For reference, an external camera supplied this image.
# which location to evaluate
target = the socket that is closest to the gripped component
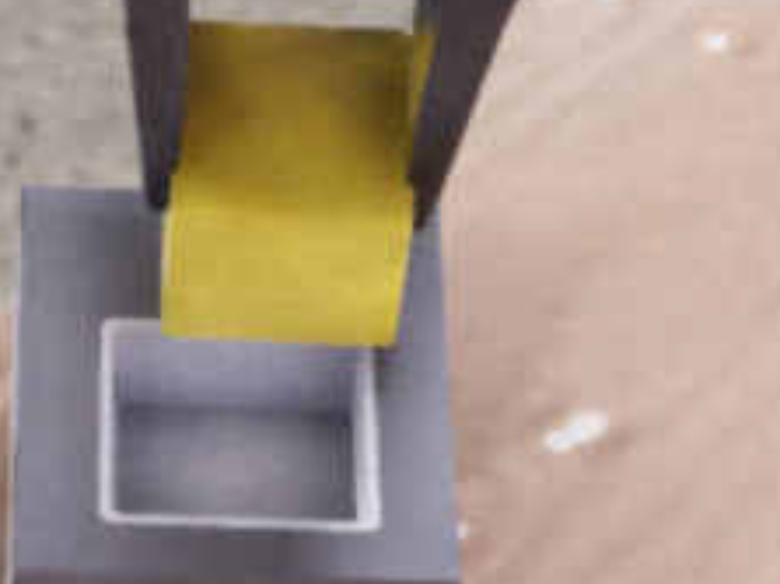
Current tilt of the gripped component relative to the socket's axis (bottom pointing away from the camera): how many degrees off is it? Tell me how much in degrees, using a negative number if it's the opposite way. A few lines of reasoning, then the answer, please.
Bottom at (277, 248)
20 mm back along its center line: (290, 143)
If it were straight, that would be at (290, 116)
The difference has a component of 24.5 px toward the camera
At about 6.62 px/mm, that's 24.5 / 6.62 = 3.7 mm
Its top leans asin(3.7 / 20) = 11° that way, so its bottom points away from the camera
So: 11

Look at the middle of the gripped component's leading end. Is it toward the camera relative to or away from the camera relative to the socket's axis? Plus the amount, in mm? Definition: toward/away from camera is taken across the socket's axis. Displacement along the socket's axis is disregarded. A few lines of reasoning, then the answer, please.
Bottom at (277, 248), socket at (238, 422)
Gap along the axis ≈ 5.2 mm
Pushed straight in, it lands at (274, 282)
Its miss has a component of 143.4 px away from the camera
Scale that way ≈ 6.77 px/mm
Offset = 143.4 / 6.77 = 21.2 mm
So: 21.2 mm away

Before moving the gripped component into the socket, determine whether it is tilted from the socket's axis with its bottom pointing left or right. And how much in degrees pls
1° left
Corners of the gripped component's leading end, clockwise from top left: (164, 148), (392, 158), (394, 351), (160, 341)
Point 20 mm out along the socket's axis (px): (250, 291)
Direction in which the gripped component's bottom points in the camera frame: [-0.02, 0.58, 0.81]
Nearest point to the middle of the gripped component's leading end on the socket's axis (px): (241, 389)
